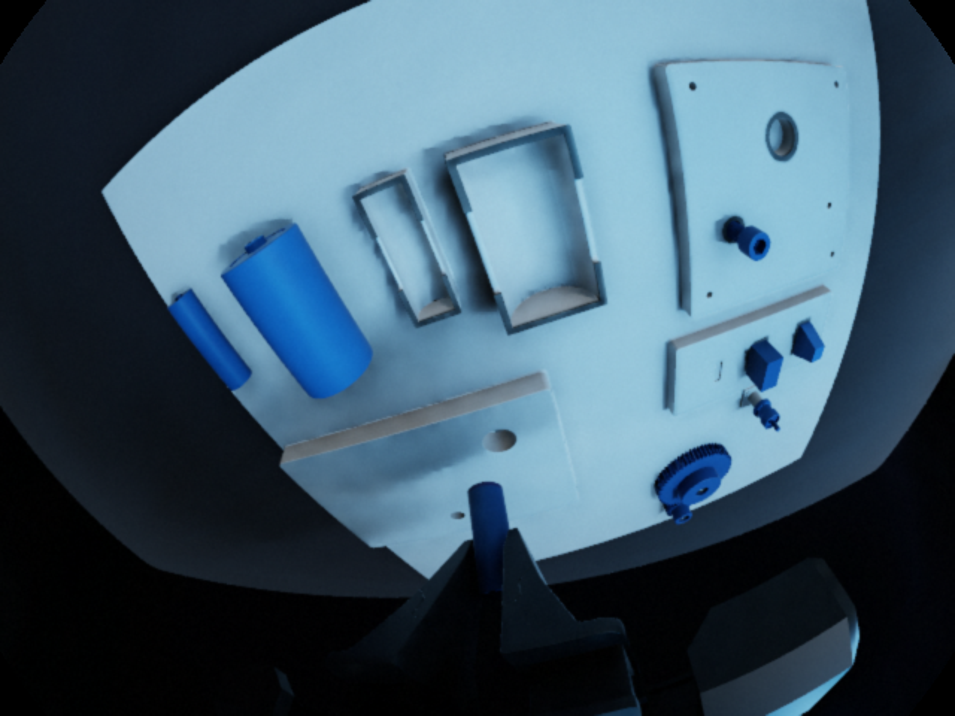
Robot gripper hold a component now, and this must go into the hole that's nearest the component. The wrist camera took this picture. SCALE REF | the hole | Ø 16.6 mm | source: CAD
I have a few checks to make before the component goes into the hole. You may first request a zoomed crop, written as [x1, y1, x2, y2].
[370, 400, 590, 620]
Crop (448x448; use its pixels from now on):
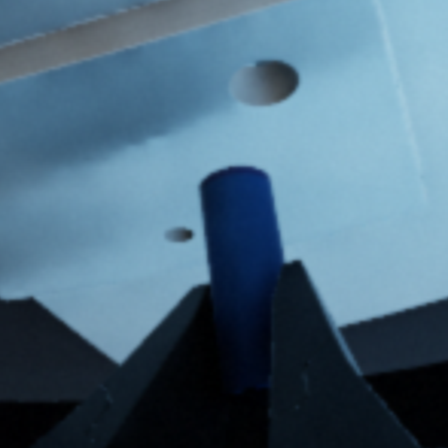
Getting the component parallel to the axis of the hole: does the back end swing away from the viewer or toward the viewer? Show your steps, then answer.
If it were straight, the component would be seen about 56° from end-on
It's seen about 60° from end-on
Its back end leans 60 - 56 = 4° away from the viewer, so its leading end points toward the viewer
=> Toward
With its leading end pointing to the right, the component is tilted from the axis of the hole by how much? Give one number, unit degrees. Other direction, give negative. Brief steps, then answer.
Leading end at (234, 183)
30 mm back along its center line: (253, 308)
If it were straight, that would be at (249, 304)
The difference has a component of 3.4 px to the right
At about 5.09 px/mm, that's 3.4 / 5.09 = 0.7 mm
Its back end leans asin(0.7 / 30) = 1° that way, so its leading end points to the left
=> -1
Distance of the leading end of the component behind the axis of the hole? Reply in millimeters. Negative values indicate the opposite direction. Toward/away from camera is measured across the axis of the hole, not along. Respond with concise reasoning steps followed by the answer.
Leading end at (234, 183), hole at (264, 84)
Gap along the axis ≈ 26.3 mm
Pushed straight in, it lands at (223, 93)
Its miss has a component of 3.5 px away from the viewer
Scale that way ≈ 2.66 px/mm
Offset = 3.5 / 2.66 = 1.3 mm
=> 1.3
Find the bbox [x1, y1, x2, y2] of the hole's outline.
[229, 60, 299, 106]
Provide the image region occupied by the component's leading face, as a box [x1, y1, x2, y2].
[198, 164, 270, 200]
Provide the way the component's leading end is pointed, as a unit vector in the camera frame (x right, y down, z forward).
[-0.11, -0.65, 0.76]
